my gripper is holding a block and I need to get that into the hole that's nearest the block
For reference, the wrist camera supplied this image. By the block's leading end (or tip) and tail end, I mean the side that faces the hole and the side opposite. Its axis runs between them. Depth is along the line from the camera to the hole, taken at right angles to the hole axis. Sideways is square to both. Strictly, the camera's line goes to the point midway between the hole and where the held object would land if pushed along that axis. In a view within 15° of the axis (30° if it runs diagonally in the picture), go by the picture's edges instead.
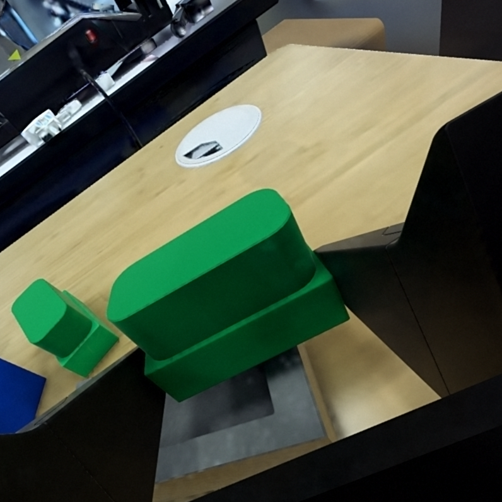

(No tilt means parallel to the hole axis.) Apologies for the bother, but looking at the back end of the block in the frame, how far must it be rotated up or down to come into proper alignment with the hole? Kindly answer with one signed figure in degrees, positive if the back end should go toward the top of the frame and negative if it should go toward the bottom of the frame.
-3°

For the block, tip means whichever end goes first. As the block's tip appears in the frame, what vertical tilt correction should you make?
Tip tilted up

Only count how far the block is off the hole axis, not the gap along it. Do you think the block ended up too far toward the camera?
Yes

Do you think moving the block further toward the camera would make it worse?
Yes

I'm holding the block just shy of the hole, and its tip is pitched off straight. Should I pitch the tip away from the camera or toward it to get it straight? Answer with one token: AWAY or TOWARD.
AWAY

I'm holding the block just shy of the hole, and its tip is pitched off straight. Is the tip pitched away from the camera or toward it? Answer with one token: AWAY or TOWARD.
TOWARD

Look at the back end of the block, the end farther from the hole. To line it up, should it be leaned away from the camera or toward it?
Toward it

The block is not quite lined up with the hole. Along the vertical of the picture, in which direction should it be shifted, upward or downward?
Downward

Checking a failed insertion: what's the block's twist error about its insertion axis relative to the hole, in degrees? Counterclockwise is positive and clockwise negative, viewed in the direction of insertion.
6°

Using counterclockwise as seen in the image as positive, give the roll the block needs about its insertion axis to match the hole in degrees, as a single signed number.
-6
